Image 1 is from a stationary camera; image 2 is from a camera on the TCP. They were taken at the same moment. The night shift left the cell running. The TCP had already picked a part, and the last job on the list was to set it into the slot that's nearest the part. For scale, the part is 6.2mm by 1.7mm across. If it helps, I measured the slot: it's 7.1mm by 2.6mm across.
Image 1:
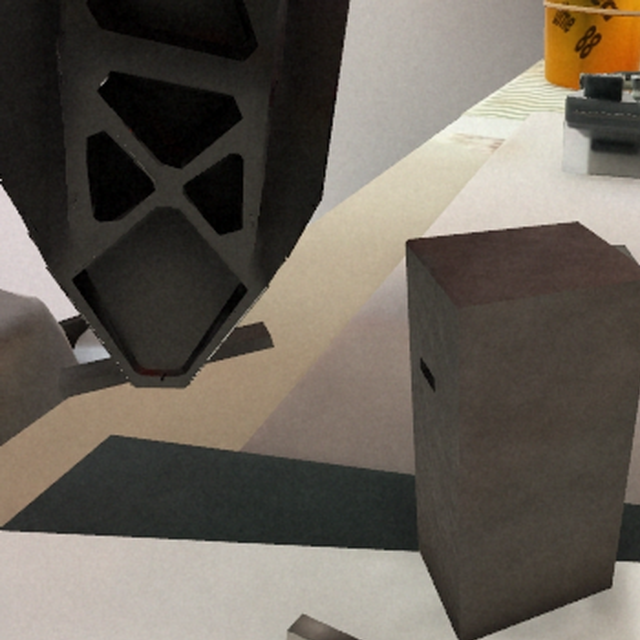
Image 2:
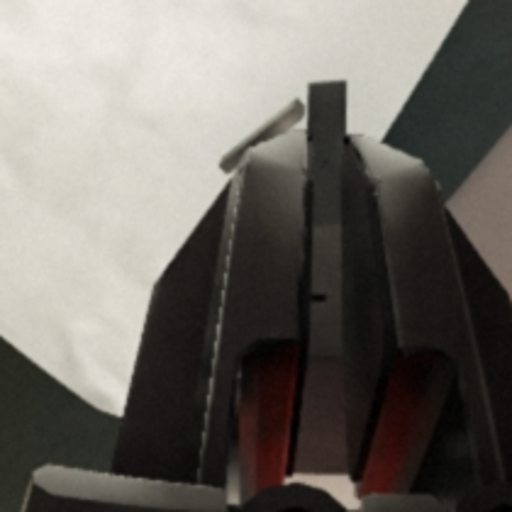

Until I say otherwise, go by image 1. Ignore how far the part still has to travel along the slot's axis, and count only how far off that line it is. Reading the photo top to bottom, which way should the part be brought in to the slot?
Toward the bottom
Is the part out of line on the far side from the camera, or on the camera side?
On the camera side, 2 mm.
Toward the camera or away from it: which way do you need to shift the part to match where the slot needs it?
Away
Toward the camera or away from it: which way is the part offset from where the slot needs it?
Toward
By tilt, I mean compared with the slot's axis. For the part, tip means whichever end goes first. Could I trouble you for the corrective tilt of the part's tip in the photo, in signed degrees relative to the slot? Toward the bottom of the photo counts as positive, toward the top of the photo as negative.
+5°
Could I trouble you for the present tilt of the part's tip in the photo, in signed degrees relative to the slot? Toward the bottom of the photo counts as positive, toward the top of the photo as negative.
-5°
